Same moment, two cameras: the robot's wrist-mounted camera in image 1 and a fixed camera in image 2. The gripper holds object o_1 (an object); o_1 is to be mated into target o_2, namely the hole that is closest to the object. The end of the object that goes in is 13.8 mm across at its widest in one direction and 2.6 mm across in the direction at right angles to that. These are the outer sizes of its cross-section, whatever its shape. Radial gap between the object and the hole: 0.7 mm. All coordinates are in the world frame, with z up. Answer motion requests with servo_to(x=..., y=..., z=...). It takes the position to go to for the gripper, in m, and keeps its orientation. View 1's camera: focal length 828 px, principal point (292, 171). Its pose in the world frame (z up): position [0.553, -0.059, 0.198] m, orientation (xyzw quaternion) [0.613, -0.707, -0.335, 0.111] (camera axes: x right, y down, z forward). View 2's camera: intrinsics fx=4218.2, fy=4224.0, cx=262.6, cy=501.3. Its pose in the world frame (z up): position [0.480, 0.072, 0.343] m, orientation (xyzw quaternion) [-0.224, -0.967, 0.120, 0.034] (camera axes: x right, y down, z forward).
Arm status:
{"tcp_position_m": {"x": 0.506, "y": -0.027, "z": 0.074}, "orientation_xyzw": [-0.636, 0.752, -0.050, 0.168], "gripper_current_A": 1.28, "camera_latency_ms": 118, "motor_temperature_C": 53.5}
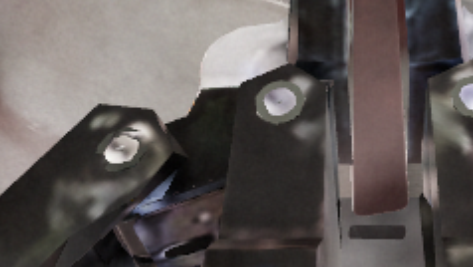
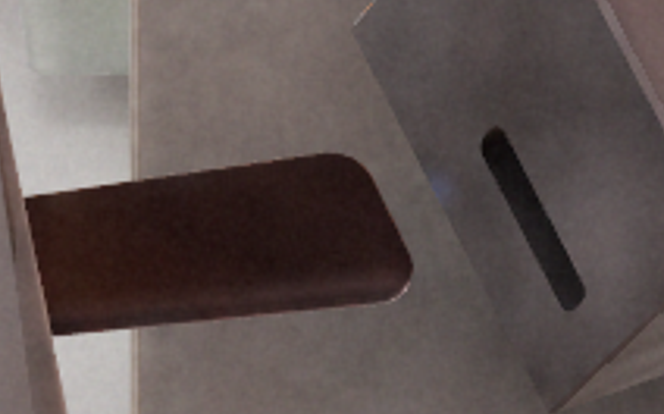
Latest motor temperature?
53.5 C
